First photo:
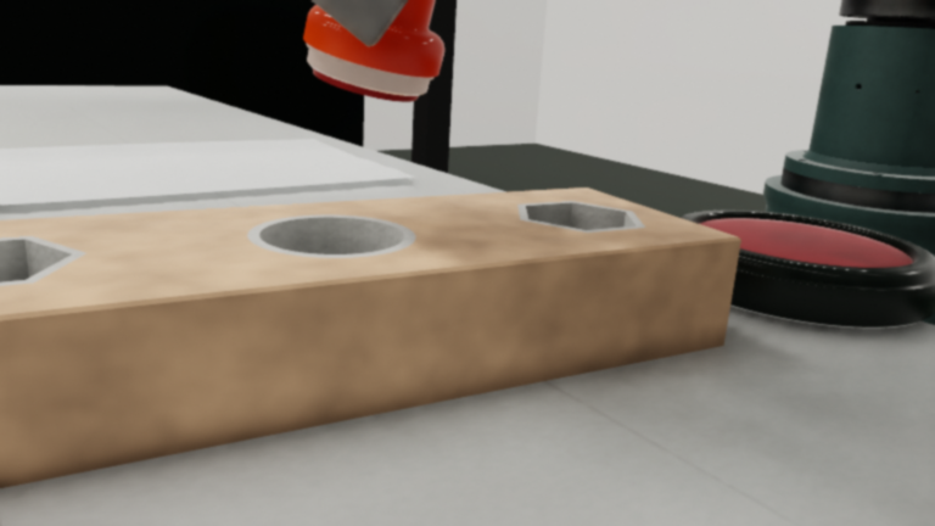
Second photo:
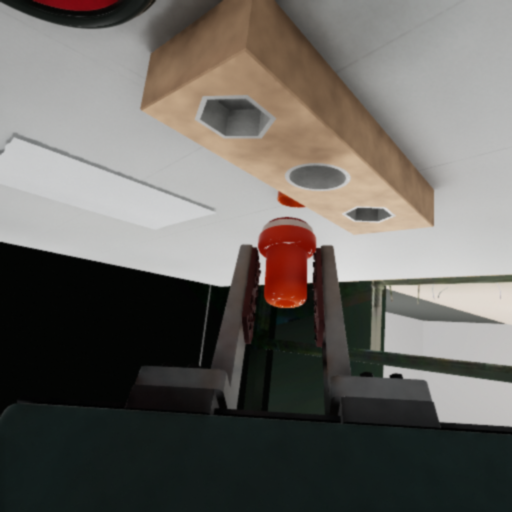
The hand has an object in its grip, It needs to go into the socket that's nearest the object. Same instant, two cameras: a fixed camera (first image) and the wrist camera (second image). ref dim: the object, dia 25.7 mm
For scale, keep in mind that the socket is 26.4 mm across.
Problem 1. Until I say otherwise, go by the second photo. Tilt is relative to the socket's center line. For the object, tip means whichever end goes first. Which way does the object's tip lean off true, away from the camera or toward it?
Away

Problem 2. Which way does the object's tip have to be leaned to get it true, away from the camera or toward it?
Toward

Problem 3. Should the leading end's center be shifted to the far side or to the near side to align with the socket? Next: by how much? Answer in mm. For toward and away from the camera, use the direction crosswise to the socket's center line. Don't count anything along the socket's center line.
2.8 mm to the far side

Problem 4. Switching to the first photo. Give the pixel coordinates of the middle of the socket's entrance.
[333, 234]

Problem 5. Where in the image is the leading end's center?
[365, 84]

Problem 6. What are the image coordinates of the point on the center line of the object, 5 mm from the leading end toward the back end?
[371, 58]

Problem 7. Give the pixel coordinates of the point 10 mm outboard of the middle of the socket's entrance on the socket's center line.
[333, 181]

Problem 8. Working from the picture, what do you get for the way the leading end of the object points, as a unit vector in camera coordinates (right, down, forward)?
[-0.27, 0.89, 0.36]

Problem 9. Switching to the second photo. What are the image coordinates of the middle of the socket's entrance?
[317, 178]

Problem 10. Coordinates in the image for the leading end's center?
[287, 228]

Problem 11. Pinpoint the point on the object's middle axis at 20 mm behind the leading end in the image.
[286, 269]

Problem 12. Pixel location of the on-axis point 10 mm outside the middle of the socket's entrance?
[315, 198]

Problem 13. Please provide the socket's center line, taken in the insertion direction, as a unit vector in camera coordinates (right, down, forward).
[0.11, -0.97, 0.21]

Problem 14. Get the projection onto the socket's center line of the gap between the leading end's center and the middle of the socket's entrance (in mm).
26.6

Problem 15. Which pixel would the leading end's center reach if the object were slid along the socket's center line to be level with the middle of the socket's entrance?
[292, 174]

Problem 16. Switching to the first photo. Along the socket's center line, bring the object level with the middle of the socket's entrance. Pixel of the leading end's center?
[363, 221]

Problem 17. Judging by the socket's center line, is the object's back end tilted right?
Yes

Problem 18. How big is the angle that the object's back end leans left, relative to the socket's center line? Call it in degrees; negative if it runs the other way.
-11
